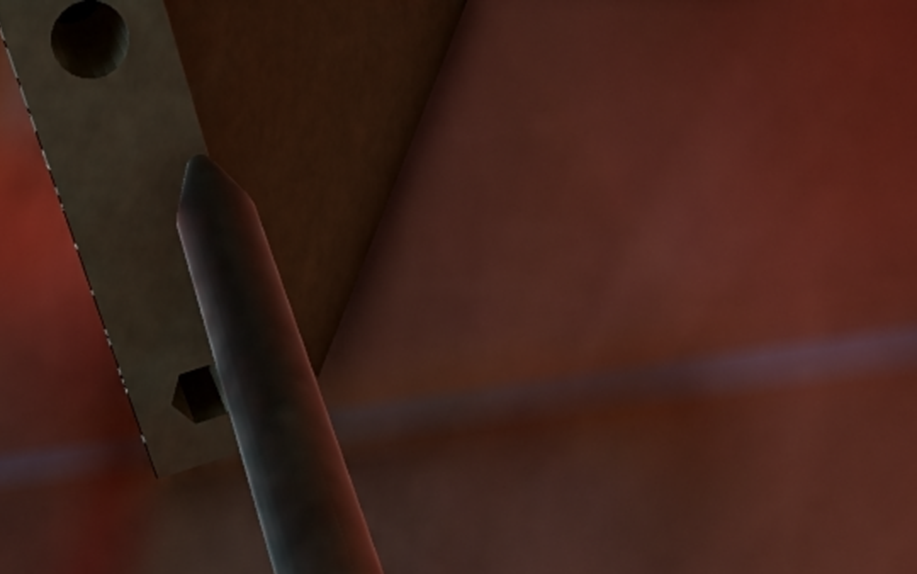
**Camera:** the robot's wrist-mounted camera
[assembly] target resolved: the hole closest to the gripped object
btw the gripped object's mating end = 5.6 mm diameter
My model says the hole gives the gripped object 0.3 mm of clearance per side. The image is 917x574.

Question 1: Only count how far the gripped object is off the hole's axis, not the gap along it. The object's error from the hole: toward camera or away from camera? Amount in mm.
Away from camera, 3.5 mm.
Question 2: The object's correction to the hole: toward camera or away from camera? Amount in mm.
Toward camera, 3.5 mm.
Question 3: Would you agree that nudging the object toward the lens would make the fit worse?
No
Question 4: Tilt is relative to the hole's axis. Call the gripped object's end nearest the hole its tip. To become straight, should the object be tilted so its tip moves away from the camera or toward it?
It should be tilted so its tip moves away from the camera.
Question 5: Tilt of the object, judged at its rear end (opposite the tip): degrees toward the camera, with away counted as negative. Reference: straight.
-4°
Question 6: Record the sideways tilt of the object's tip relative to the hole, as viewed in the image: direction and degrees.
Right, 5°
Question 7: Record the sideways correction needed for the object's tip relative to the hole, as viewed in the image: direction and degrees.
Left, 5°
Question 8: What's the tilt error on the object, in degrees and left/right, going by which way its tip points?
5° right
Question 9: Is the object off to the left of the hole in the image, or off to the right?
It's off to the right.
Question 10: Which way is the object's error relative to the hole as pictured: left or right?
Right
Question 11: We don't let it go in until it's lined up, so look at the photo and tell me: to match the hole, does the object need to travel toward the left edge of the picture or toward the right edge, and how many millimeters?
Toward the left edge, 3.6 mm
